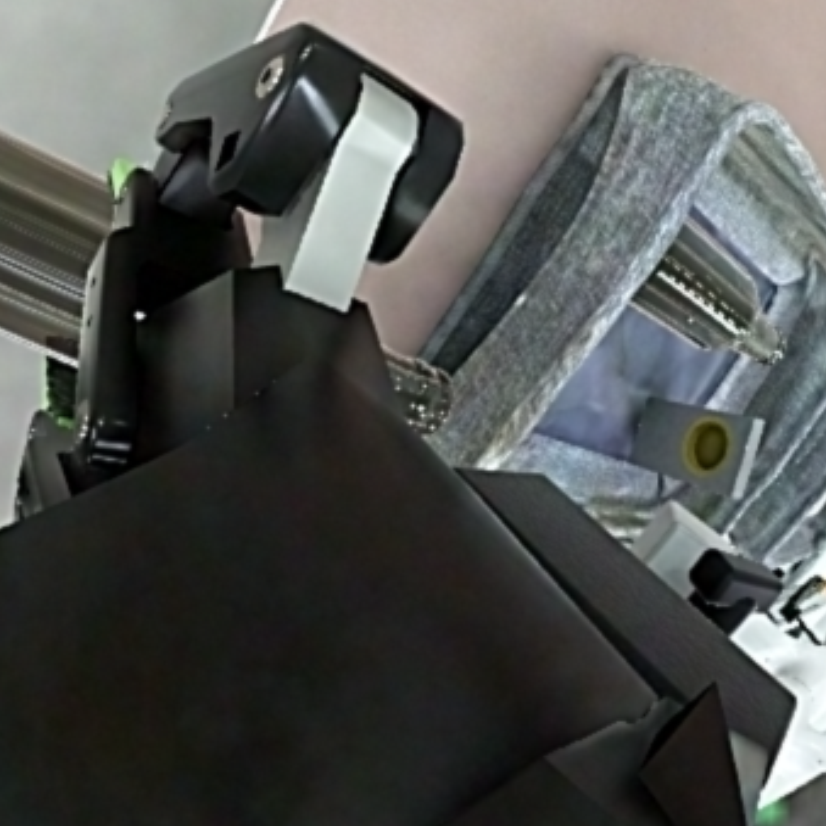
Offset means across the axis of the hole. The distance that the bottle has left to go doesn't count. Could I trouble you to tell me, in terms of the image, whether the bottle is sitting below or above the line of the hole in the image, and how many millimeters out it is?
Below, 7.2 mm
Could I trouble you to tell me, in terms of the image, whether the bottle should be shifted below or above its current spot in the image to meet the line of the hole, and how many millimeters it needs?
Above, 7.2 mm
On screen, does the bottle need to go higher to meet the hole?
Yes
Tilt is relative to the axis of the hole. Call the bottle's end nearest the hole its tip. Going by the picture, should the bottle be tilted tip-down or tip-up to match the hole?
tip-up
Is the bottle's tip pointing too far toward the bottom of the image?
Yes
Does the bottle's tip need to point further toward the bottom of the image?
No
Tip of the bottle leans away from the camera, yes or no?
Yes
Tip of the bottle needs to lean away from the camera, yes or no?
No
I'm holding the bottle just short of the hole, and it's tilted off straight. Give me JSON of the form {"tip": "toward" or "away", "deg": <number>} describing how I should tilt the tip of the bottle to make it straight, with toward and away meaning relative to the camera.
{"tip": "toward", "deg": 6}
